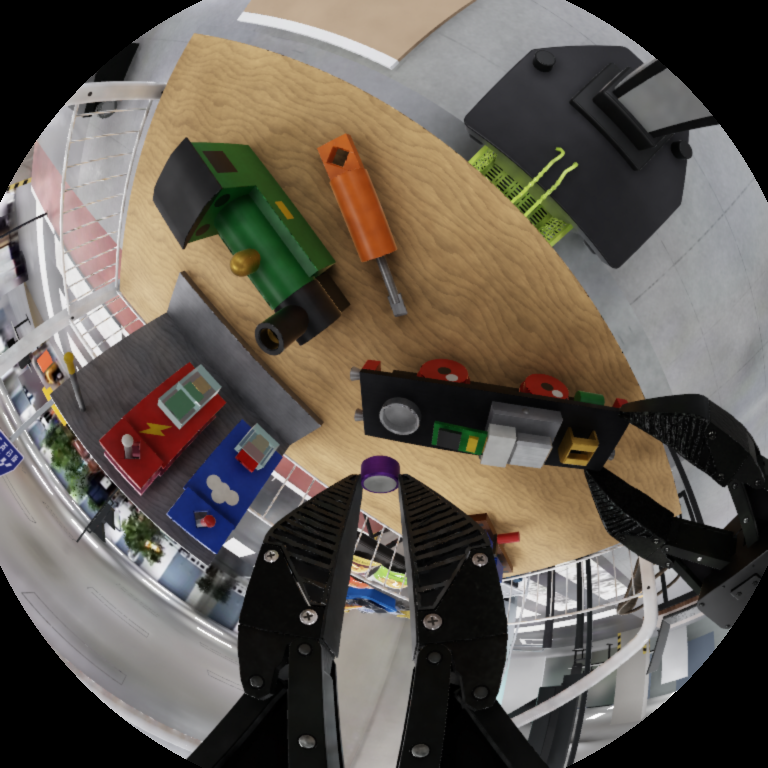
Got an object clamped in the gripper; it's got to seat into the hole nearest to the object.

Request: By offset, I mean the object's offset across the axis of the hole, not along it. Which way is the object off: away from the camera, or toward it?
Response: toward

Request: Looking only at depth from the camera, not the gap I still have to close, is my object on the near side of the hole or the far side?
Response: It's on the near side.

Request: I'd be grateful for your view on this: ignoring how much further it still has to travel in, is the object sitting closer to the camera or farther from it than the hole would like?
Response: closer

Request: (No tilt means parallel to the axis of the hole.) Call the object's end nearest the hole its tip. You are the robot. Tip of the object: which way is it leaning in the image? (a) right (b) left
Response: b

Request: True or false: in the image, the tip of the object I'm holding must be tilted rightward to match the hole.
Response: True

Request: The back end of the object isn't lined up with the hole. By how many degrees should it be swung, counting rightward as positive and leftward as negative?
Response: -17°
